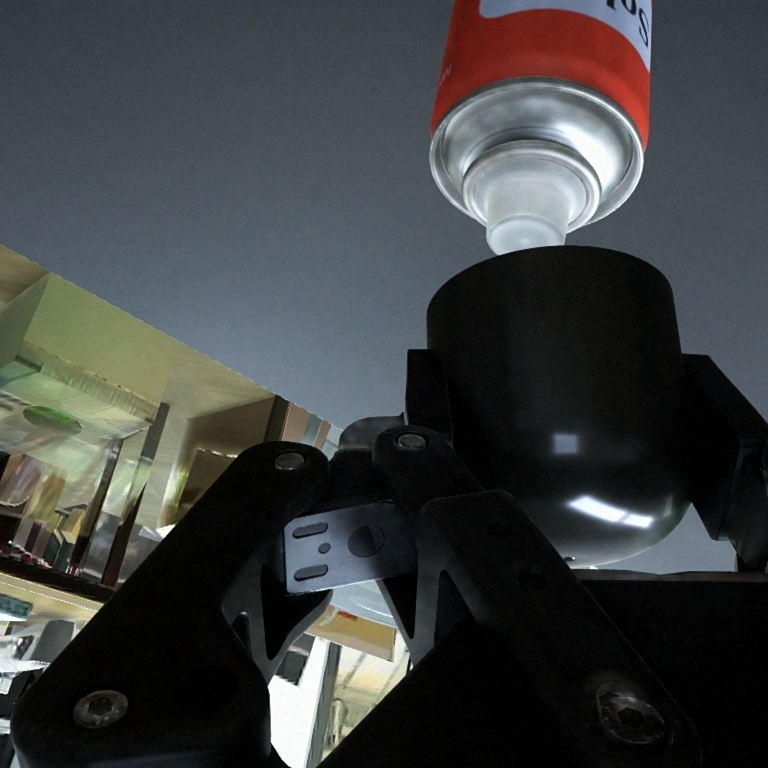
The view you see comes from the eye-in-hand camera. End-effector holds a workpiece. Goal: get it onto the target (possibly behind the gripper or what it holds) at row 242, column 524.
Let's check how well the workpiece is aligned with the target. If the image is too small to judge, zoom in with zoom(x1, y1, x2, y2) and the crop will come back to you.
zoom(328, 120, 768, 560)
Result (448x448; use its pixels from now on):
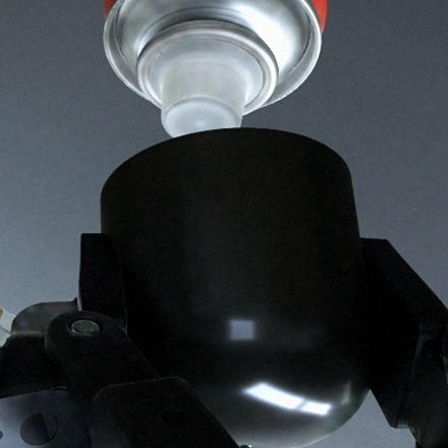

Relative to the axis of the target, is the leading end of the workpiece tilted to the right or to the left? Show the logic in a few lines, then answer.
Leading end at x=222, y=198
50 mm back along its center line: x=241, y=430
If it were straight, that would be at x=201, y=425
The difference has a component of 40.4 px to the right
At about 5.51 px/mm, that's 40.4 / 5.51 = 7.3 mm
Its back end leans asin(7.3 / 50) = 8° that way, so its leading end points to the left
So: left

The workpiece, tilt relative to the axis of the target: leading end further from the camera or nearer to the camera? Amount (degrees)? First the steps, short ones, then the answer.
If it were straight, the workpiece would be seen about 57° from end-on
It's seen about 60° from end-on
Its back end leans 60 - 57 = 3° further from the camera, so its leading end points nearer to the camera
So: 3° nearer

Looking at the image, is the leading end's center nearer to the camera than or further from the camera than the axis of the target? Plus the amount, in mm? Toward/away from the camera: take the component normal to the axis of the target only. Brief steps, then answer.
Leading end at x=222, y=198, target at x=200, y=124
Gap along the axis ≈ 18.1 mm
Pushed straight on, it lands at x=228, y=129
Its miss has a component of 2.8 px further from the camera
Scale that way ≈ 2.79 px/mm
Offset = 2.8 / 2.79 = 1.0 mm
So: 1.0 mm further

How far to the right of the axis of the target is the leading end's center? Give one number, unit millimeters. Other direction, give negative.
+6.4

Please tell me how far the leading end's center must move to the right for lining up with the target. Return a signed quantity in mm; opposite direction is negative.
-6.4
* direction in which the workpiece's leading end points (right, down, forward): [0.02, -0.90, 0.43]
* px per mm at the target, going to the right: 4.5
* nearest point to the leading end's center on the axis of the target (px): x=192, y=193
